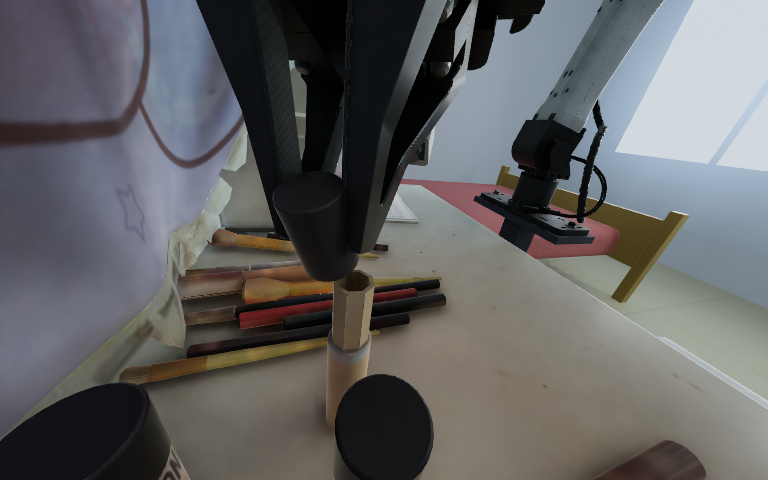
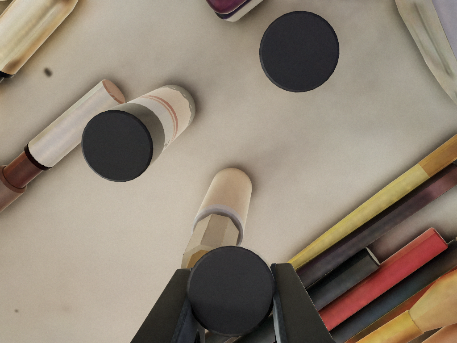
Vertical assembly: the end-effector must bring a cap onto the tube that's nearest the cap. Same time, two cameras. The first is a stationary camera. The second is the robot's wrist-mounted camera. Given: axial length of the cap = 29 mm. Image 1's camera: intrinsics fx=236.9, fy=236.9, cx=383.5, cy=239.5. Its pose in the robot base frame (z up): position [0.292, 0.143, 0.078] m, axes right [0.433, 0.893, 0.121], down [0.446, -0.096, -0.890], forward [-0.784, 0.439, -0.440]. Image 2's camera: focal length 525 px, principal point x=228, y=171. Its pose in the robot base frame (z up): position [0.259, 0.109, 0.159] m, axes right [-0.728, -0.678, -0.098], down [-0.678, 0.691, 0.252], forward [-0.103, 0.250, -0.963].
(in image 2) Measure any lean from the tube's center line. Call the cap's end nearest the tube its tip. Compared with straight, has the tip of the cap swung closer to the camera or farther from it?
farther
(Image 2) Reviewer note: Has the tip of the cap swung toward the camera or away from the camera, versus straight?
The tip has swung 22.3° away from the camera.
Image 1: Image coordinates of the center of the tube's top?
x=354, y=281
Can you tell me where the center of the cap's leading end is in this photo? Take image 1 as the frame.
x=332, y=259
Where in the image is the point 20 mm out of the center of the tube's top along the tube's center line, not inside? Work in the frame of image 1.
x=358, y=226
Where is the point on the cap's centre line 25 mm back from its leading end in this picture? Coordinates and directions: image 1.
x=313, y=201
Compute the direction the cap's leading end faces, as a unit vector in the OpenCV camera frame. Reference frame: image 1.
[0.04, 0.68, 0.73]
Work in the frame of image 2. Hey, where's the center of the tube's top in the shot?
x=205, y=268
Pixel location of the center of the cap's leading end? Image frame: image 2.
x=238, y=281
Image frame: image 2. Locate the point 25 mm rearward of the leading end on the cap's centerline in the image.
x=231, y=289
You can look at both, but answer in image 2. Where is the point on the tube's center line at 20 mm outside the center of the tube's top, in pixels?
x=193, y=305
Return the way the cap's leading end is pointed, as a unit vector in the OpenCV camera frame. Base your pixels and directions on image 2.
[0.07, 0.14, 0.99]
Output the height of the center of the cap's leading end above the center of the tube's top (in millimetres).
4.8 mm
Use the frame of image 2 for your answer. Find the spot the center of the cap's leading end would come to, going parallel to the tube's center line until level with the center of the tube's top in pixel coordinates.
x=239, y=273
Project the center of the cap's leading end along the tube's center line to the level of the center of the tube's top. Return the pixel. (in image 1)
x=331, y=271
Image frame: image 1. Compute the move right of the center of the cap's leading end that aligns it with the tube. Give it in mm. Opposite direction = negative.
+7.8
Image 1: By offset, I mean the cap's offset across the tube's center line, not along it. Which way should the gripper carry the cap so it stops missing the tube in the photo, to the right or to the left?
It should carry it to the right.
